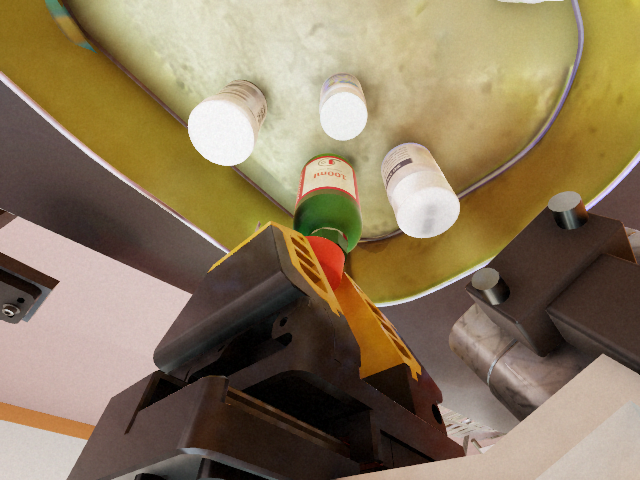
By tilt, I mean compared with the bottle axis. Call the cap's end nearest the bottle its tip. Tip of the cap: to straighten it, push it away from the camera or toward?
Away
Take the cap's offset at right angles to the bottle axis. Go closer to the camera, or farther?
Farther.
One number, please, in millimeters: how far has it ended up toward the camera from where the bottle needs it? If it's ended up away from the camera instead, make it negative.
+6.0 mm
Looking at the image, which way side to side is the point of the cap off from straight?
Right
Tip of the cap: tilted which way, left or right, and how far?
9.0° to the right
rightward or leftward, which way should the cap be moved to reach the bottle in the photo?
rightward
